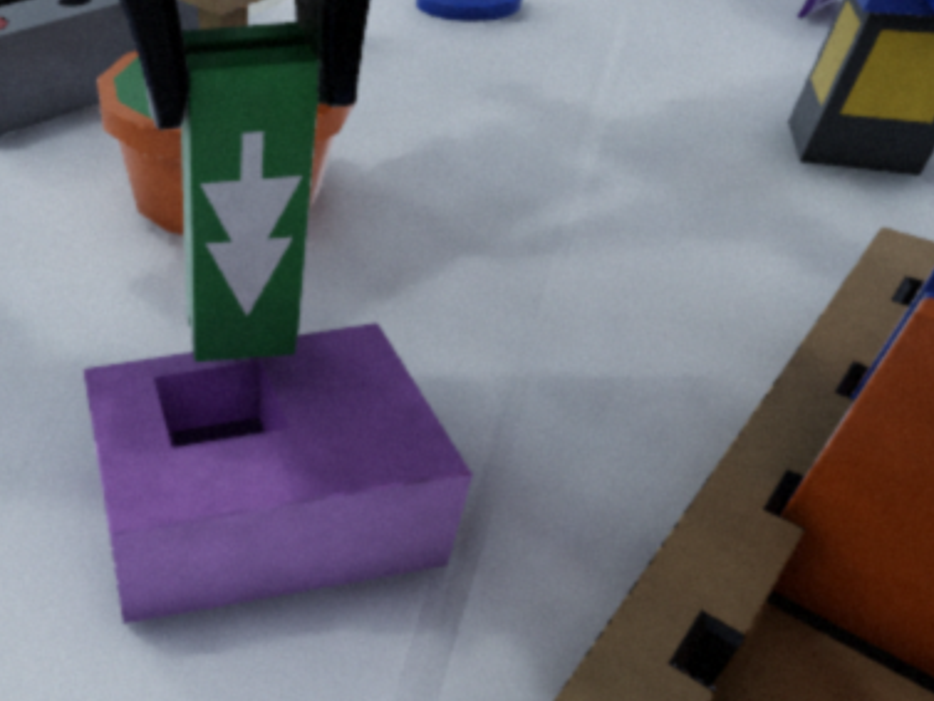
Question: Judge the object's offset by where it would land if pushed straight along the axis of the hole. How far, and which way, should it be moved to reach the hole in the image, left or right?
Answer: 4.7 mm left

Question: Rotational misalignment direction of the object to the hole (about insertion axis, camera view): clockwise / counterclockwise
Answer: clockwise

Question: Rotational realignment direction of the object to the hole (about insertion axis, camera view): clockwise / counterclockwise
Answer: counterclockwise

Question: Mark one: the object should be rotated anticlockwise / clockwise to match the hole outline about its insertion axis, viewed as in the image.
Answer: anticlockwise

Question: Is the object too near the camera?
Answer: No
